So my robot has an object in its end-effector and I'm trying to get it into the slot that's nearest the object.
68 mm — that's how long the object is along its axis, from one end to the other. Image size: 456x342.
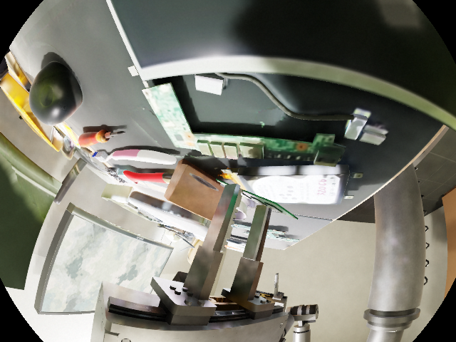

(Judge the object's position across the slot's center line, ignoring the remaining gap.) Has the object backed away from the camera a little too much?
Yes
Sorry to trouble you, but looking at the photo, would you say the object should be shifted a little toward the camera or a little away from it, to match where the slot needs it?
toward
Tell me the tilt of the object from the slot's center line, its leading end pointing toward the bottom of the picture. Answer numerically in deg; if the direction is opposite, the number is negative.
-4
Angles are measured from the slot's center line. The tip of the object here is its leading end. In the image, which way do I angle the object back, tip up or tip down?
Tip down
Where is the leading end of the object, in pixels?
[228, 186]
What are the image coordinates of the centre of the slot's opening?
[204, 182]
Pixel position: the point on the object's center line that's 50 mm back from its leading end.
[267, 203]
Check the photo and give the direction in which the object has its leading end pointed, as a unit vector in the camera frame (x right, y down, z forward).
[-0.53, -0.15, 0.84]
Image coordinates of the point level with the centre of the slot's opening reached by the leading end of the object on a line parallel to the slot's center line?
[213, 182]
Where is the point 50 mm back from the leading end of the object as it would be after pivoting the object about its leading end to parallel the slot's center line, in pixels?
[269, 199]
